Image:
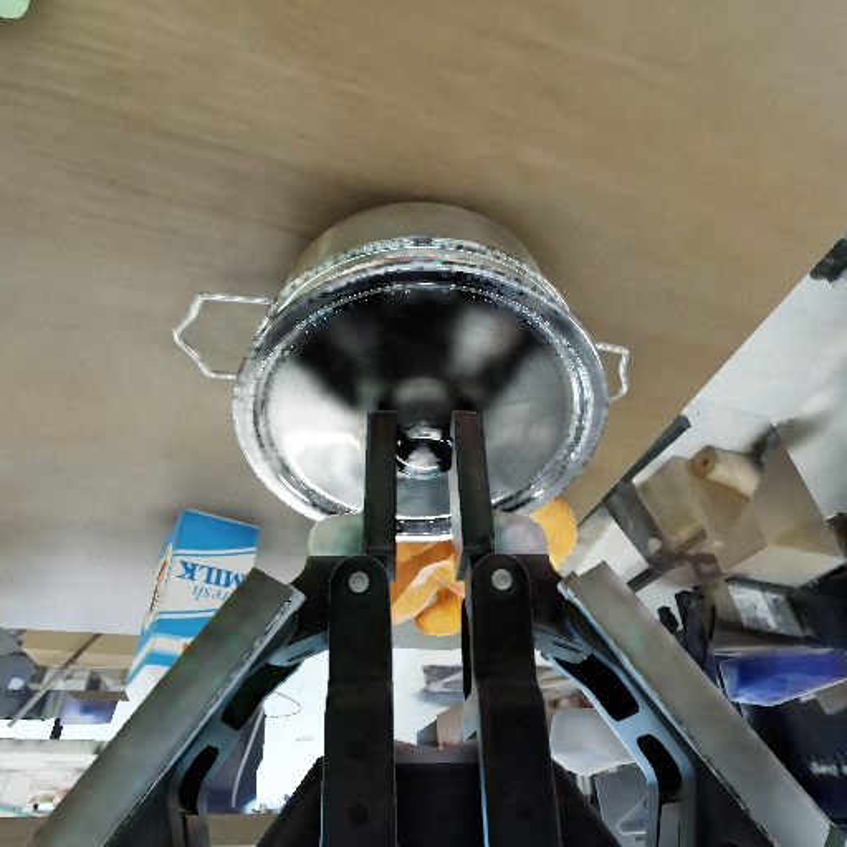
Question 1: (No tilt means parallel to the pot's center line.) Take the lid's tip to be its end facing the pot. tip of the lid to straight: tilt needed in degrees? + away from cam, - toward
-7.7°

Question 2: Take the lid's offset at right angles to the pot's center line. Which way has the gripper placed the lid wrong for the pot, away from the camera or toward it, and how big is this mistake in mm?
Toward the camera, 10.3 mm.

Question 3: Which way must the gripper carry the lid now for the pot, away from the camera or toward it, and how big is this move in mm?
Away from the camera, 10.3 mm.

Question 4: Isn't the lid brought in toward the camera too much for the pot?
Yes
